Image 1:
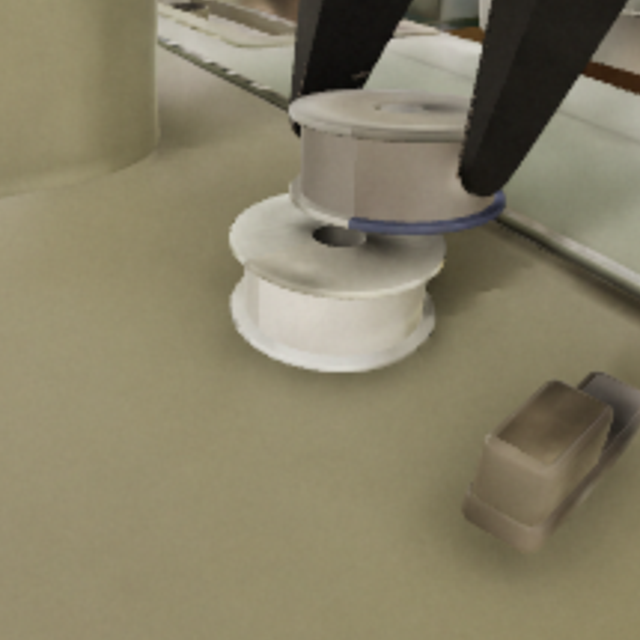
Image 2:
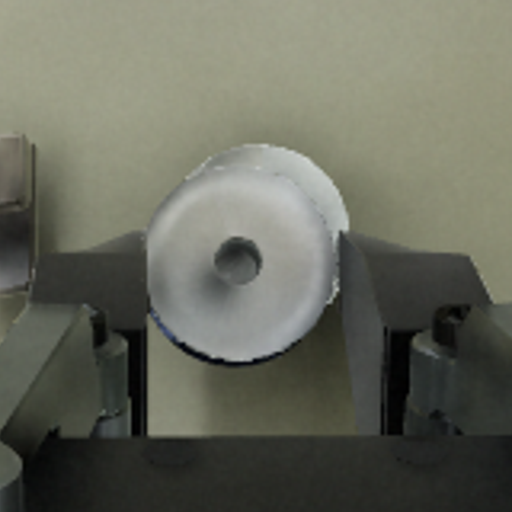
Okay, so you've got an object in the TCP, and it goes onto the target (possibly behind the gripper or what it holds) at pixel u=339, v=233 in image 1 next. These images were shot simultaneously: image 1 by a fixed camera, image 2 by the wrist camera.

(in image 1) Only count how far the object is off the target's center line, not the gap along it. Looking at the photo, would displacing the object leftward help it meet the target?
Yes
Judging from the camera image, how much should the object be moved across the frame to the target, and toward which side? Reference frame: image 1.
6 mm toward the left
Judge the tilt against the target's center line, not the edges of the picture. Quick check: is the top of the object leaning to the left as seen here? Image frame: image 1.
Yes.
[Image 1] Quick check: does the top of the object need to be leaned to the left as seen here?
No.
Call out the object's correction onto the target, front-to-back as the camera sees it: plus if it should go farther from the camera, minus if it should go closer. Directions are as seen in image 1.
-3 mm
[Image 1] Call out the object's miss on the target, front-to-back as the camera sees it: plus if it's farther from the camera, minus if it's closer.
+3 mm
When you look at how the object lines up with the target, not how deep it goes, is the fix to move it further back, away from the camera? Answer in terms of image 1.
No
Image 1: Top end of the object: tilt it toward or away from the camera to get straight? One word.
toward
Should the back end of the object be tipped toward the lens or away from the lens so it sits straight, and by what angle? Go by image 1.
Toward the lens, 6°
